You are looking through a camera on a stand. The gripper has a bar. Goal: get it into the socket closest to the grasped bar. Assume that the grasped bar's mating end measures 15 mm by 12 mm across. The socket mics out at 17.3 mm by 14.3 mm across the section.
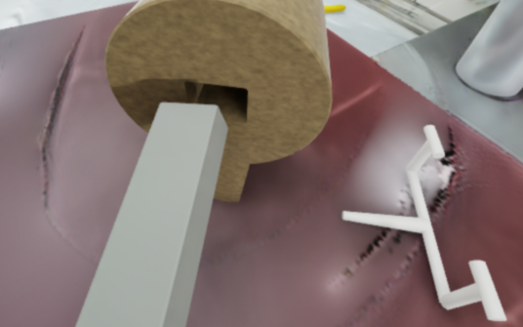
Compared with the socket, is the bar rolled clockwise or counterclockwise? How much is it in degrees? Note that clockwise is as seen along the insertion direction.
Counterclockwise, 8.3 degrees

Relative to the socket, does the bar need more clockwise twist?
Yes.

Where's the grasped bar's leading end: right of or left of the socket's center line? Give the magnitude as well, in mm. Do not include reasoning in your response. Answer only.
Left, 4 mm

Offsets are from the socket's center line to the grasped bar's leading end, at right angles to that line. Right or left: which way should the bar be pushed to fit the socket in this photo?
It should be pushed to the right.

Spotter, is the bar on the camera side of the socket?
Yes

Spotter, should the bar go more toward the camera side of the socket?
No

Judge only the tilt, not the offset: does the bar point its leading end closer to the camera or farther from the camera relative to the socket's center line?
Closer

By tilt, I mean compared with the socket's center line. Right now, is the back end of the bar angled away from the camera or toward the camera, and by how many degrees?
Away from the camera, 12.4 degrees
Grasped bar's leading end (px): (196, 114)
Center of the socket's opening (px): (217, 103)
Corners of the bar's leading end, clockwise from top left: (159, 100), (218, 103), (229, 127), (177, 123)
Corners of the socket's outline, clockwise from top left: (184, 80), (247, 88), (246, 123), (190, 116)
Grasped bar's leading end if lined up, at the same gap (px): (210, 124)
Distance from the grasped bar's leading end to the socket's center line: 5 mm
